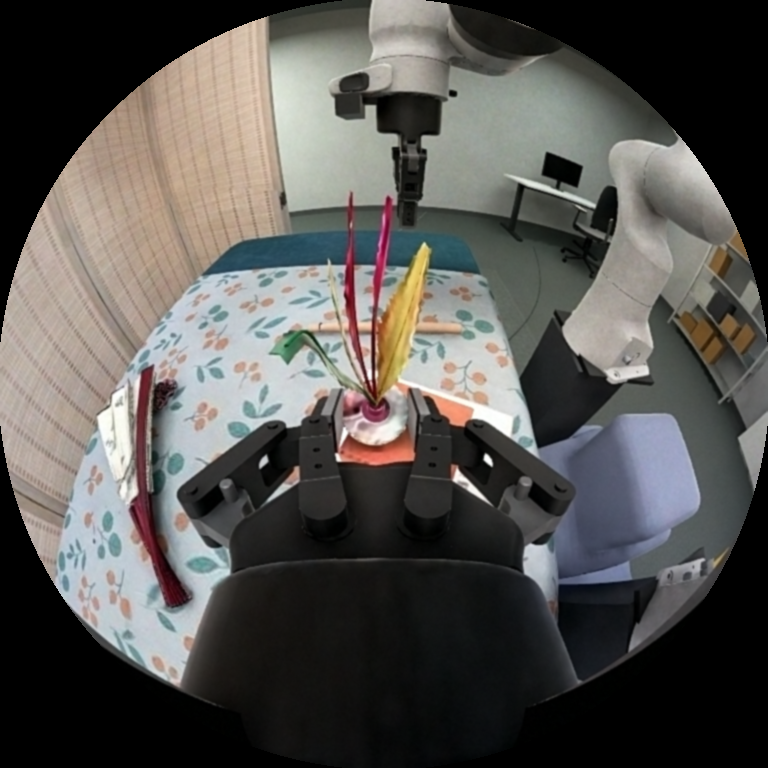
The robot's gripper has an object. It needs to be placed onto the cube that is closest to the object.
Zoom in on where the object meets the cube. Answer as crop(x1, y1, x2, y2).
crop(170, 90, 610, 530)
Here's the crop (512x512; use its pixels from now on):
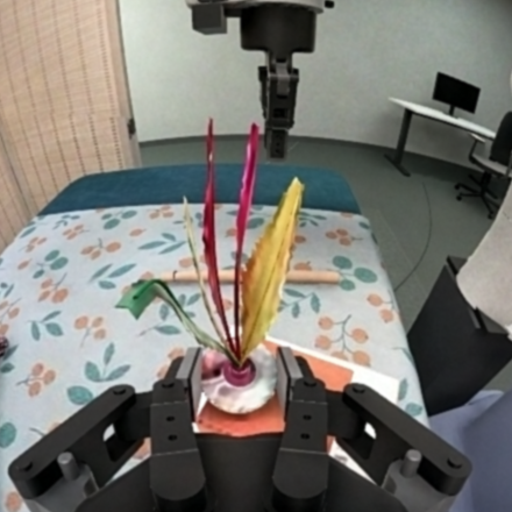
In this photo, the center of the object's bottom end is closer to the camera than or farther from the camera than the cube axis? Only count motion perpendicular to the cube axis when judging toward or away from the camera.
Farther
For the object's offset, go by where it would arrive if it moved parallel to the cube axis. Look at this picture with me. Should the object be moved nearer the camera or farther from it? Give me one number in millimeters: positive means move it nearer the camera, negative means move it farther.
+3 mm
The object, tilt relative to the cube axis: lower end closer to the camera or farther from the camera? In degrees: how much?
9.9 degrees farther
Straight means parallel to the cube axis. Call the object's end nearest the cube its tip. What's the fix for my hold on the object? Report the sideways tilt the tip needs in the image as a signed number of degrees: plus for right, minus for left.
1.8°
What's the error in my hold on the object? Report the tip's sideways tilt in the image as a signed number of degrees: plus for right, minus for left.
-1.8°
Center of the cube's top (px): [280, 395]
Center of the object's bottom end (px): [241, 379]
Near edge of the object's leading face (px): [237, 414]
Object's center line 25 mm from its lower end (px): [240, 360]
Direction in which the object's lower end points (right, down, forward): [-0.02, 0.46, 0.89]
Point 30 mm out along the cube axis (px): [285, 365]
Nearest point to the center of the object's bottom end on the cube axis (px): [281, 386]
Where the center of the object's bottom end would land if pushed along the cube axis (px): [241, 388]
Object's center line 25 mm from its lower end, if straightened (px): [239, 352]
